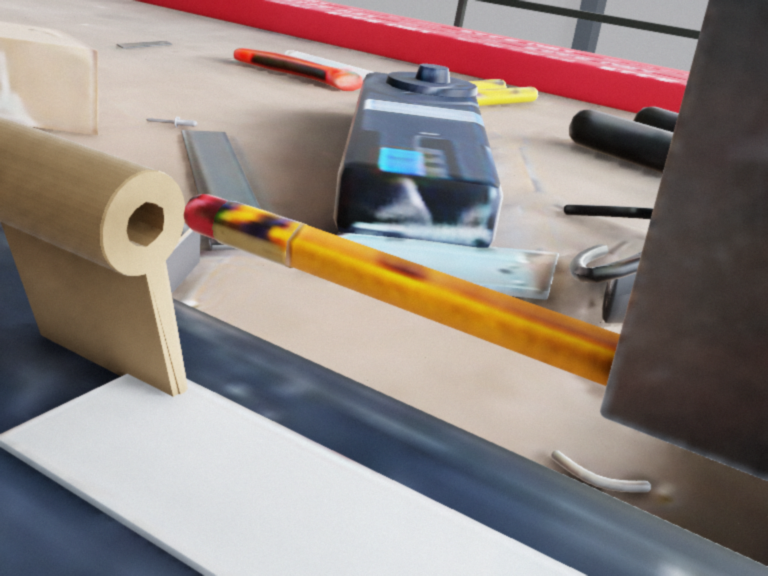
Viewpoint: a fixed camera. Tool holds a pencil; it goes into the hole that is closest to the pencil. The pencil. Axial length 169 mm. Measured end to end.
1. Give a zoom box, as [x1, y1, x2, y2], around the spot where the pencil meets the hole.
[40, 40, 310, 310]
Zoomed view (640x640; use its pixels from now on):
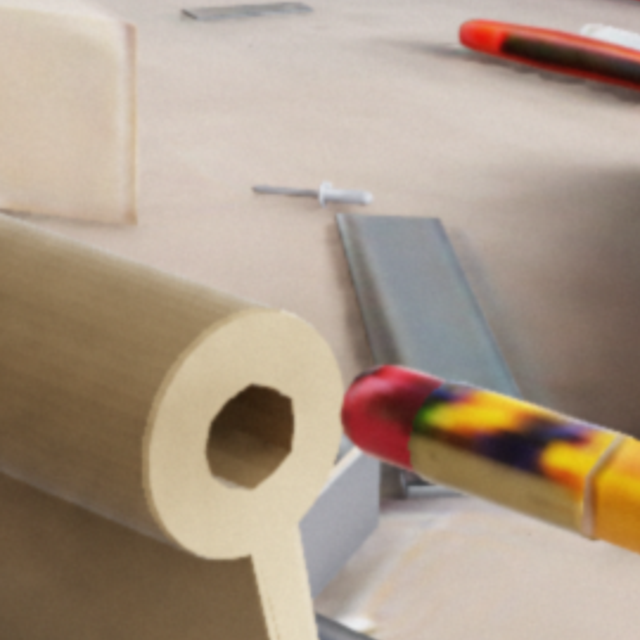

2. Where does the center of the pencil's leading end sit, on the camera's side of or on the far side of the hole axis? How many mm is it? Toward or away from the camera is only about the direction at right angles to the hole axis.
3 mm to the camera's side

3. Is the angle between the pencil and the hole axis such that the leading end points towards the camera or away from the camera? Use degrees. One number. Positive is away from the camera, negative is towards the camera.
-1
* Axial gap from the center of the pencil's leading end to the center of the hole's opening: 12 mm

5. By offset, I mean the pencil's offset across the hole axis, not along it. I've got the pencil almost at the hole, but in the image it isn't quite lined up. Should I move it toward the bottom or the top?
bottom

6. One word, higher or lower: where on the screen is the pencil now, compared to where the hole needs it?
higher
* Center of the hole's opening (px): (252, 437)
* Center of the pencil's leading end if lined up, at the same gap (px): (364, 481)
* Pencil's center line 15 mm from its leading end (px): (523, 460)
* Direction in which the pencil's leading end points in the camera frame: [-0.86, -0.31, 0.41]
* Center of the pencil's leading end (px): (367, 403)
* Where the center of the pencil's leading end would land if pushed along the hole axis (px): (252, 362)
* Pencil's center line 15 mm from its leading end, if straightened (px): (520, 459)
